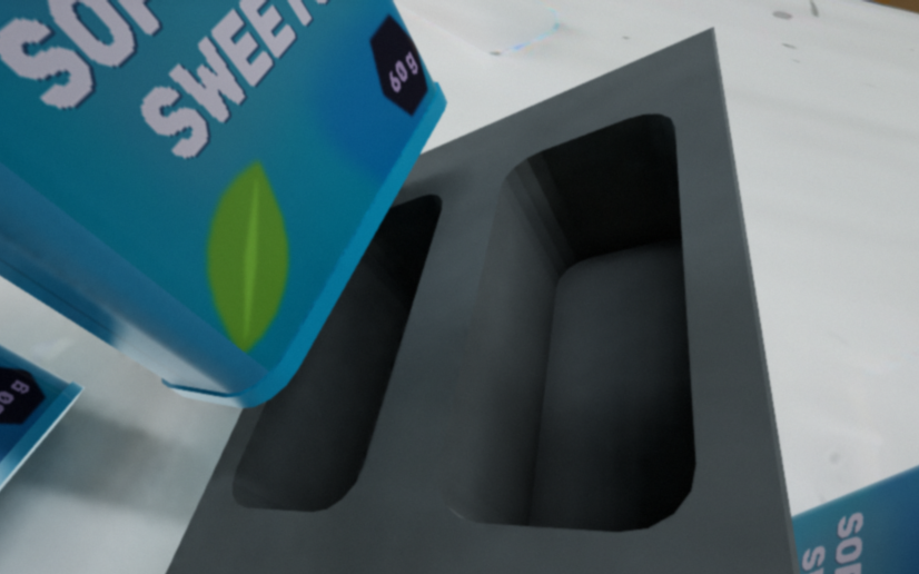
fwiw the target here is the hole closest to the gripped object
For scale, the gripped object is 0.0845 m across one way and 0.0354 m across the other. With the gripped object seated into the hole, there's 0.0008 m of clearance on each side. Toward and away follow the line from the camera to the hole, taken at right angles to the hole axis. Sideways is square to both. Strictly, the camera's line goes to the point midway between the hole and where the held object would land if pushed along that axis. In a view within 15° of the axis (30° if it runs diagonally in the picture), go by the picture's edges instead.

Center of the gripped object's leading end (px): (320, 229)
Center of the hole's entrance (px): (346, 329)
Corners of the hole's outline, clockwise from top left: (344, 225), (448, 185), (348, 514), (219, 506)
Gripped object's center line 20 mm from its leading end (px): (253, 150)
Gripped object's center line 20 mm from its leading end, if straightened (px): (248, 152)
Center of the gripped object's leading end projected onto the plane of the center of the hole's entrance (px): (377, 291)
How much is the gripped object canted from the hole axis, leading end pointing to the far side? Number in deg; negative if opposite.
3
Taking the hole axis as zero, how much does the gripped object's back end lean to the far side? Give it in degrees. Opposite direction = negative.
-3
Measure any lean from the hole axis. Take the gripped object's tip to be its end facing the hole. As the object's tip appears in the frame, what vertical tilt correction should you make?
Tip tilted up
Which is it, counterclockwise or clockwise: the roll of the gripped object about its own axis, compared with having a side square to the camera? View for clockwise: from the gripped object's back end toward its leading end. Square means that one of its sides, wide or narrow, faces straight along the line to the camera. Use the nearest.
Counterclockwise
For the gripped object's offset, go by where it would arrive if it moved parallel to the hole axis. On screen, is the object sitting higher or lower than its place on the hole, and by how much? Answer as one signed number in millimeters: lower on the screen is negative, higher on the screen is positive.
+11.7 mm
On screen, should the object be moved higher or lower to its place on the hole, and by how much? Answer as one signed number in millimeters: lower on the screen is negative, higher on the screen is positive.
-11.7 mm
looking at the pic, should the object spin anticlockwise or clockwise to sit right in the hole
anticlockwise
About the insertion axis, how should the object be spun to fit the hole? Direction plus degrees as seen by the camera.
CCW 10°
